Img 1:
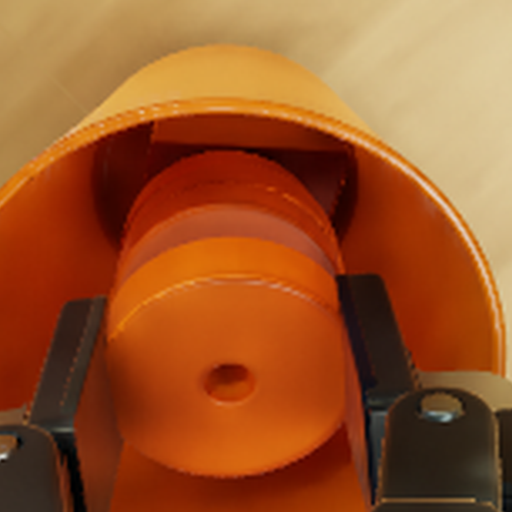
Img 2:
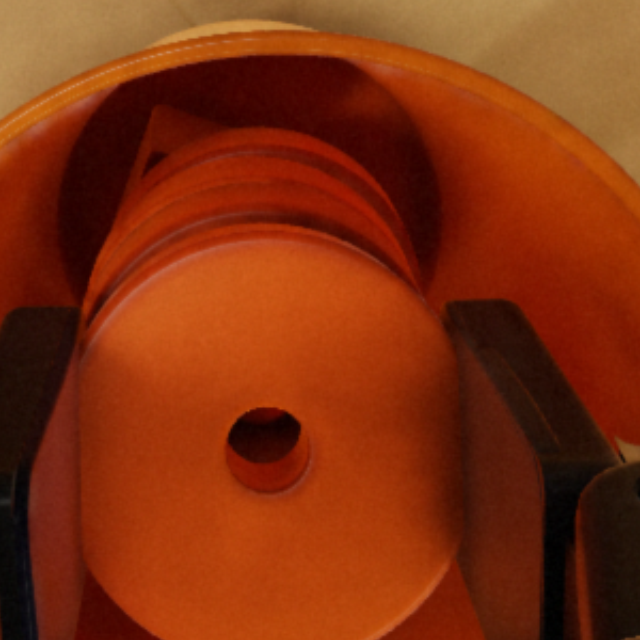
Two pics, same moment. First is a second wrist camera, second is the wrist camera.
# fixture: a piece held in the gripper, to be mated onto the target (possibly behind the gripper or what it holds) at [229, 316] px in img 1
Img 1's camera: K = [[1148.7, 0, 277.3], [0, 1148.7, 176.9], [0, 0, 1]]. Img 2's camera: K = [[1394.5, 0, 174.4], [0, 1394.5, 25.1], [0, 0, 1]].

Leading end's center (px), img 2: x=262, y=423
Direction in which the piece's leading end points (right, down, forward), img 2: [0.04, 0.07, 1.00]

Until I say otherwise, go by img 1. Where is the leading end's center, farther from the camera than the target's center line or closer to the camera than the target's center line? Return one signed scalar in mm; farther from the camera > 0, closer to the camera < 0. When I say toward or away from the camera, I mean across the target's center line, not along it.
-0.1

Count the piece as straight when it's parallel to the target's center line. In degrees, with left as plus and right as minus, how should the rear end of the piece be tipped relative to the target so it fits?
+2°

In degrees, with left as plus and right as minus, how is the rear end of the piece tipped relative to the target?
-2°
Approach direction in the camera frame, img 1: [-0.04, -0.33, 0.94]
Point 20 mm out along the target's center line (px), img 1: x=229, y=380
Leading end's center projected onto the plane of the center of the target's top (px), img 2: x=259, y=391
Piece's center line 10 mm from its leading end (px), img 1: x=231, y=383
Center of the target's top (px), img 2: x=258, y=390

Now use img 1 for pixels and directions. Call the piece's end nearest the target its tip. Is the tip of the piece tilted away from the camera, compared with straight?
No
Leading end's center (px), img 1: x=229, y=338
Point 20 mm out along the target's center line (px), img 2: x=267, y=487
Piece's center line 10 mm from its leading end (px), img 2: x=265, y=448
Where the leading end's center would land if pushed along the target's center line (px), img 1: x=229, y=315
